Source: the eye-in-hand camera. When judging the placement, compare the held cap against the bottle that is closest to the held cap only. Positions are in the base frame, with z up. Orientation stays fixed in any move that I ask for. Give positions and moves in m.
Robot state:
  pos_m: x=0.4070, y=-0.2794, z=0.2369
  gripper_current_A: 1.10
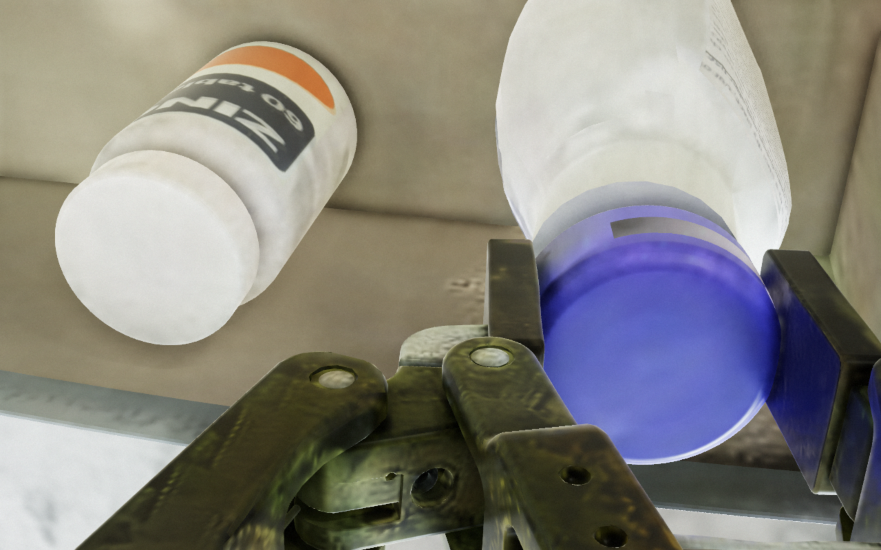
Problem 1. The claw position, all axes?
x=0.4070, y=-0.2794, z=0.2369
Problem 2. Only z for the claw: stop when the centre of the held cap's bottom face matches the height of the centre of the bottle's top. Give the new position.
x=0.4070, y=-0.2794, z=0.2310
